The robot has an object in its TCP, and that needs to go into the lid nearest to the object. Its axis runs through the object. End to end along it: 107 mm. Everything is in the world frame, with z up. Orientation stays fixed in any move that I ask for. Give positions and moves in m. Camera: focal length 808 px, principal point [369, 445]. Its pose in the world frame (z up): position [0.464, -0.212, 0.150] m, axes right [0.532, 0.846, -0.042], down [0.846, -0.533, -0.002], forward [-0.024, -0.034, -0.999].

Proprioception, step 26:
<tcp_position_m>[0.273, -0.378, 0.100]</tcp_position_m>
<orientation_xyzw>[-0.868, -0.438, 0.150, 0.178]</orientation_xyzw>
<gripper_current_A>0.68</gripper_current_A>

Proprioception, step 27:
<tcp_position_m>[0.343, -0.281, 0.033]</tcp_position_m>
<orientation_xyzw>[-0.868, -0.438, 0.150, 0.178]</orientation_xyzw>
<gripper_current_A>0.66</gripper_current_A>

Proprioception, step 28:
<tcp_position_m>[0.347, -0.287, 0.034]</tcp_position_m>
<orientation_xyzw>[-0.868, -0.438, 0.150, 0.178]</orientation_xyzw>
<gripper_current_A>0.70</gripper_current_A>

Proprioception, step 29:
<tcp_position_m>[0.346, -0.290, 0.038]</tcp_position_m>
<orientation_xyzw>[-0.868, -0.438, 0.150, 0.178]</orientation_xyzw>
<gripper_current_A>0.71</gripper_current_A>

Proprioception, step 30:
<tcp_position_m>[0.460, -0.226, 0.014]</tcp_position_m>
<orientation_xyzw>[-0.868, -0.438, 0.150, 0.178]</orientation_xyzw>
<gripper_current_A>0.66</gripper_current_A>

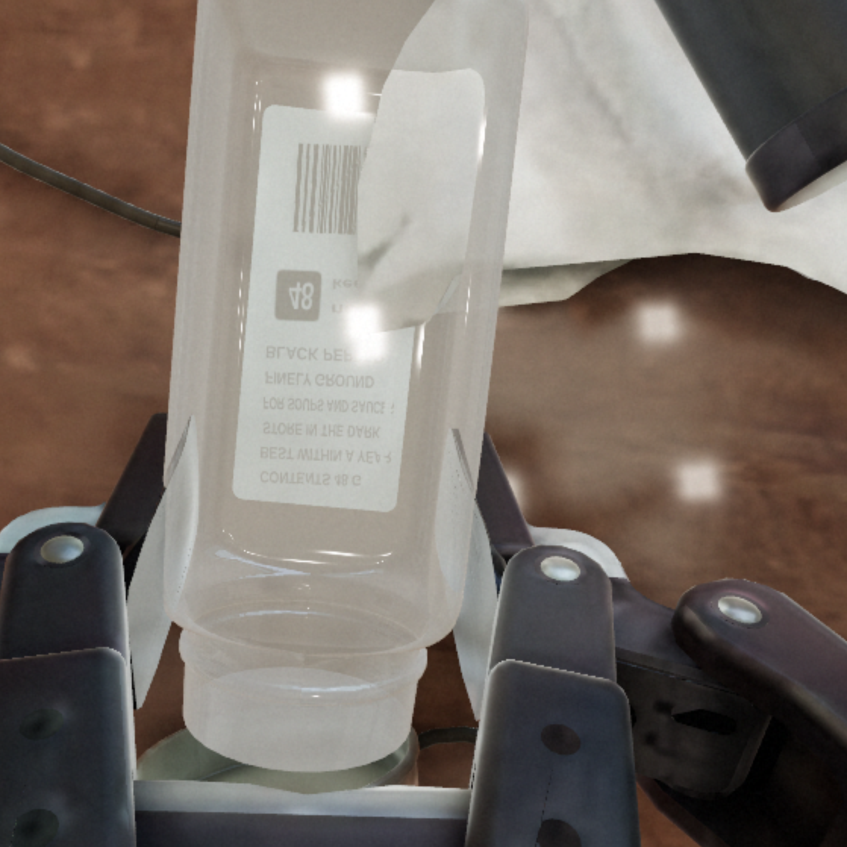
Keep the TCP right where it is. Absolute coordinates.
[0.460, -0.226, 0.014]

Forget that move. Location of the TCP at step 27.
[0.343, -0.281, 0.033]
